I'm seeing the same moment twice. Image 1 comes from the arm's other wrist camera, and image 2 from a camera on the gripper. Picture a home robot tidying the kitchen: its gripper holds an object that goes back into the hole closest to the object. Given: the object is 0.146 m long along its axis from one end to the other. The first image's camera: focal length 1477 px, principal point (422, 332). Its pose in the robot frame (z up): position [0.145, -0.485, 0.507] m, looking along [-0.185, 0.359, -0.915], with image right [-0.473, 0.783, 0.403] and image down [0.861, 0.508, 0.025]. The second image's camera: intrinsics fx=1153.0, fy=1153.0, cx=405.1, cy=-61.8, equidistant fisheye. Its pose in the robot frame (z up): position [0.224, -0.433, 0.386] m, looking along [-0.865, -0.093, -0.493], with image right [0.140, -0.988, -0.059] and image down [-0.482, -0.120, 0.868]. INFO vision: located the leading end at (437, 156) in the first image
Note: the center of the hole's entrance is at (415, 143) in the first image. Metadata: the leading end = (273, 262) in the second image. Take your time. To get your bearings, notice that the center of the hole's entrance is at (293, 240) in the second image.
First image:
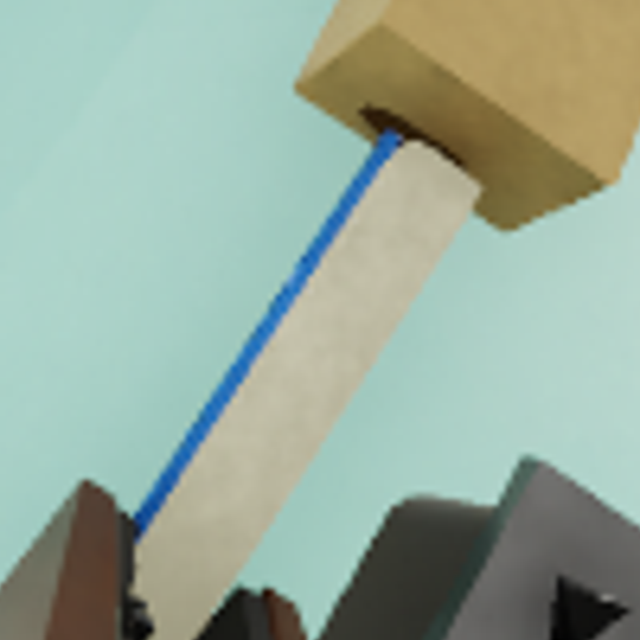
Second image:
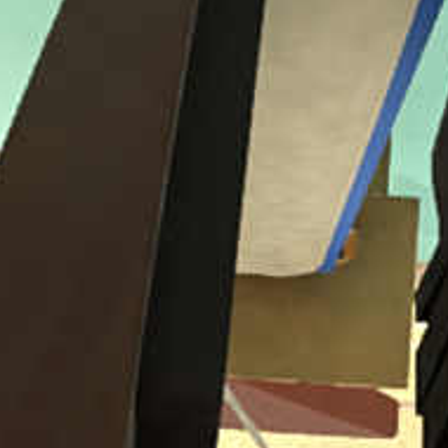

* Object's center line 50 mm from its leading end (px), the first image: (188, 541)
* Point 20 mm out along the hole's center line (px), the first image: (345, 292)
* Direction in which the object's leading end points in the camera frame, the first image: [0.53, -0.84, 0.12]
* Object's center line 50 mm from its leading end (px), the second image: (326, 54)
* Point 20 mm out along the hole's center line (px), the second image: (299, 235)
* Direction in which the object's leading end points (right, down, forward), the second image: [-0.18, 0.55, 0.82]
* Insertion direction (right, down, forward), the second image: [-0.12, 0.28, 0.95]
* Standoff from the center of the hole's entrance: 1.3 mm
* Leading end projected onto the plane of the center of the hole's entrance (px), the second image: (273, 262)
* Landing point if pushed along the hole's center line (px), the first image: (441, 147)
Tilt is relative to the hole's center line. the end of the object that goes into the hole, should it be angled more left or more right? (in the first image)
left
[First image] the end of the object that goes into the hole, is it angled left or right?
right
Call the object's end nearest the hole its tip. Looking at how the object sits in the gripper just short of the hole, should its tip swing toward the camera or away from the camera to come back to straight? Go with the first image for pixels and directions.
Its tip should swing 16° away from the camera.
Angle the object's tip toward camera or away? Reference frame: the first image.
away
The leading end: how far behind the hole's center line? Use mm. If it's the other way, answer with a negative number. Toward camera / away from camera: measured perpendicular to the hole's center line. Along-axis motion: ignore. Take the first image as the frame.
-1.9
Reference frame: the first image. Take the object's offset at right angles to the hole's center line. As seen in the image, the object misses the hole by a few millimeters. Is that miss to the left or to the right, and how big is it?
To the right, 2.9 mm
